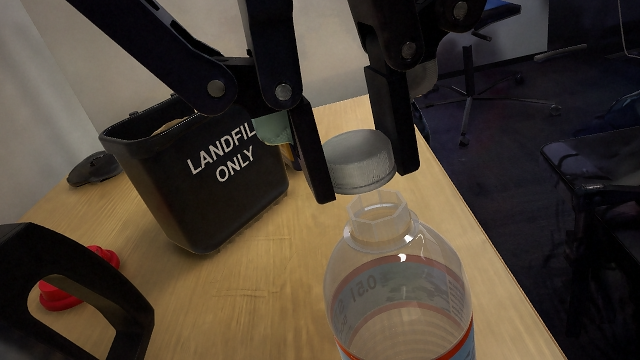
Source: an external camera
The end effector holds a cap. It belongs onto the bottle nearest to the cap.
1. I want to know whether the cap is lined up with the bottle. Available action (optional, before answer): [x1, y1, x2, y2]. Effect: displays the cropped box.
[300, 130, 430, 260]
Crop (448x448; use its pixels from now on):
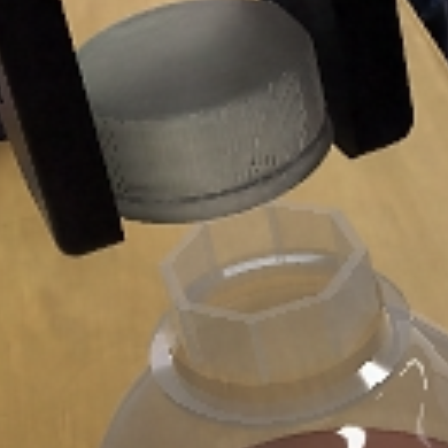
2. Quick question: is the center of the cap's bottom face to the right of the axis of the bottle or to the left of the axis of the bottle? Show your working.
Leading end at (203, 149), bottle at (260, 256)
Gap along the axis ≈ 12.5 mm
Pushed straight on, it lands at (224, 240)
Its miss has a component of 32.4 px to the left
Scale that way ≈ 8.84 px/mm
Offset = 32.4 / 8.84 = 3.7 mm
So: Left
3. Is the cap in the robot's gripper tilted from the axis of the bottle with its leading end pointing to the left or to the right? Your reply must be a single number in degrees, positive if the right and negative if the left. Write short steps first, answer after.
Leading end at (203, 149)
10 mm back along its center line: (185, 71)
If it were straight, that would be at (184, 70)
The difference has a component of 0.6 px to the right
At about 9.36 px/mm, that's 0.6 / 9.36 = 0.1 mm
Its top leans asin(0.1 / 10) = 1° that way, so its leading end points to the left
So: -1
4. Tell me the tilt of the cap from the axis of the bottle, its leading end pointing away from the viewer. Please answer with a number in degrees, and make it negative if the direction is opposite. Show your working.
Leading end at (203, 149)
10 mm back along its center line: (185, 71)
If it were straight, that would be at (184, 70)
The difference has a component of 0.8 px toward the viewer
At about 4.13 px/mm, that's 0.8 / 4.13 = 0.2 mm
Its top leans asin(0.2 / 10) = 1° that way, so its leading end points away from the viewer
So: 1
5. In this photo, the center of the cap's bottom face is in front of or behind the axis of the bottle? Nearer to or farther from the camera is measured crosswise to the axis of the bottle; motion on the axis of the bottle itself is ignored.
Behind
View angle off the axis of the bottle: 55 deg
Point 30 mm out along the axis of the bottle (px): (209, 17)
